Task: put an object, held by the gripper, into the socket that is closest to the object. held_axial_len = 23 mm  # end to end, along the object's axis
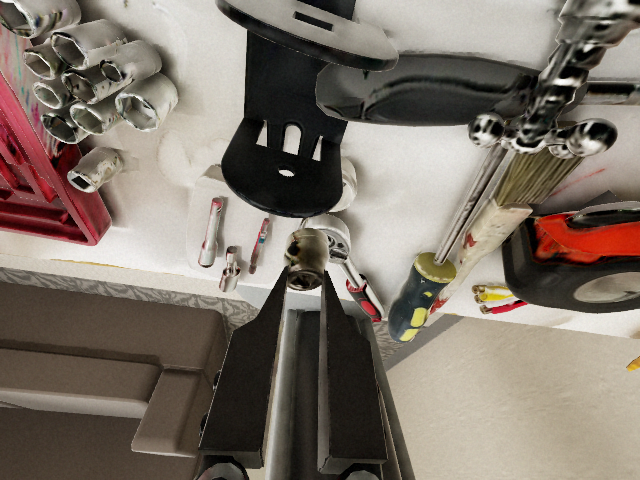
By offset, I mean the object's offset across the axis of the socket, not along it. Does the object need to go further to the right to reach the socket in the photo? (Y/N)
Y
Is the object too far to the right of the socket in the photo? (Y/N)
N
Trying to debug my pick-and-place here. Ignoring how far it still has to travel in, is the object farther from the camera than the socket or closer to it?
Farther
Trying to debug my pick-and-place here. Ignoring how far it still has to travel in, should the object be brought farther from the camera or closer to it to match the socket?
Closer
